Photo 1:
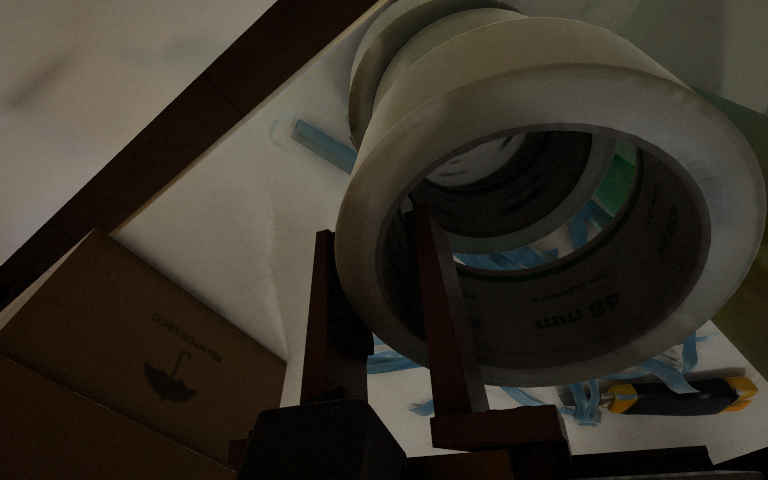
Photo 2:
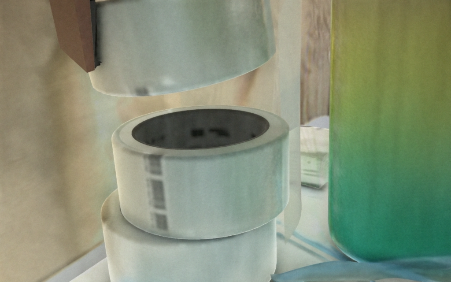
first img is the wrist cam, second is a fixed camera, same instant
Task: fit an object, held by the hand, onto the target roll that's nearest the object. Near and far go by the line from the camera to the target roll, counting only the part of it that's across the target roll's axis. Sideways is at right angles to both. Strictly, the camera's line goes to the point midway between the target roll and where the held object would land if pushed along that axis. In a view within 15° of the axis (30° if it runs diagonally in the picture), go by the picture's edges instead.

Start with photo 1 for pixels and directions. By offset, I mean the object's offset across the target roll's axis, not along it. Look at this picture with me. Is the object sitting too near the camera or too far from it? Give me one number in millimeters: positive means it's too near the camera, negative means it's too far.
+9.1 mm

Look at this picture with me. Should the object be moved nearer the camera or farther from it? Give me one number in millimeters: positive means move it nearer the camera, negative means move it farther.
-9.1 mm

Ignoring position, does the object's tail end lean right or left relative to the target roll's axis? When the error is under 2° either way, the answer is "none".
Left

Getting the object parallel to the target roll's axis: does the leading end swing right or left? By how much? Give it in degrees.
Left, 9°

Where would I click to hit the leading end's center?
(510, 184)

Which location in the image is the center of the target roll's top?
(495, 159)

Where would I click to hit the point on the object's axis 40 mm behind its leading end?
(526, 257)

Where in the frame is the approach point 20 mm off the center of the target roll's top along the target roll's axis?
(507, 181)

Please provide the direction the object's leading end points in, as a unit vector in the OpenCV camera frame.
[0.11, -0.61, 0.79]

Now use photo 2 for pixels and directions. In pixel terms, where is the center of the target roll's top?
(200, 126)

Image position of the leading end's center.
(184, 64)

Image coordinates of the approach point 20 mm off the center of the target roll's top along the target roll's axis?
(198, 93)

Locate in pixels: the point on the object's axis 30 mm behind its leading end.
(173, 12)

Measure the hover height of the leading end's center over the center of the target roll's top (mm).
36.5 mm

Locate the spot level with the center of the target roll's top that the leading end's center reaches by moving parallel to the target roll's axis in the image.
(189, 124)

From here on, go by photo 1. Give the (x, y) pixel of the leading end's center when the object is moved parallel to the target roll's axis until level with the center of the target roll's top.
(486, 143)

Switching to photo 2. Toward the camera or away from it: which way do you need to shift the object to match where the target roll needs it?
Toward

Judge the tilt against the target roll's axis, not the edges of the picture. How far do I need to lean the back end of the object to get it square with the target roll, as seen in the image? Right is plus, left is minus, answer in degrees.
8°

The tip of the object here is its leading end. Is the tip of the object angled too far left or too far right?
Too far right
